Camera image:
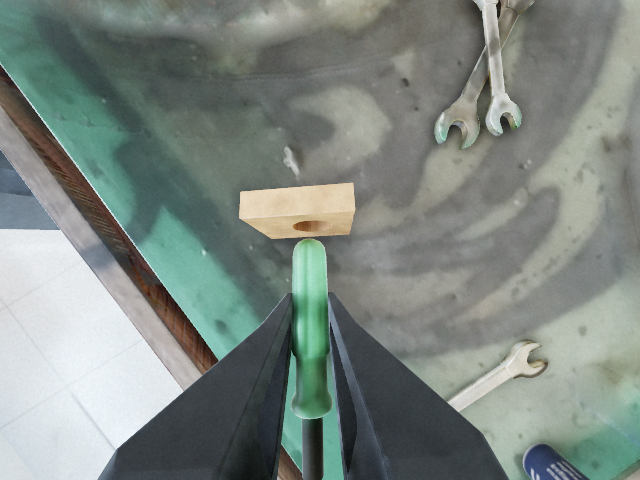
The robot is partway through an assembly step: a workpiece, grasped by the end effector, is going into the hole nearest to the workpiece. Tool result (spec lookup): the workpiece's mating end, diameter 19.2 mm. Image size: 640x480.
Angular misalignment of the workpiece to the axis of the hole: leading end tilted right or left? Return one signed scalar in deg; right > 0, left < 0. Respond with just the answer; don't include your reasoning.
+1
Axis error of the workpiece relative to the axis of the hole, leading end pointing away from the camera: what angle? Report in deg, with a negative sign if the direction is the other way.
+7
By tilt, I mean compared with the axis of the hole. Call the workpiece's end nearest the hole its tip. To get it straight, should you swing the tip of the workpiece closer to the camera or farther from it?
closer
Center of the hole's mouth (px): (312, 226)
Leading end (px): (309, 240)
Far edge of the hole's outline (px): (312, 231)
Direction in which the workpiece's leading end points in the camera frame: [-0.03, -0.94, 0.34]
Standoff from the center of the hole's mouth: 7.7 mm
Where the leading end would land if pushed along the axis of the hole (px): (309, 227)
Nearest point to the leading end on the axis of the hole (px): (312, 239)
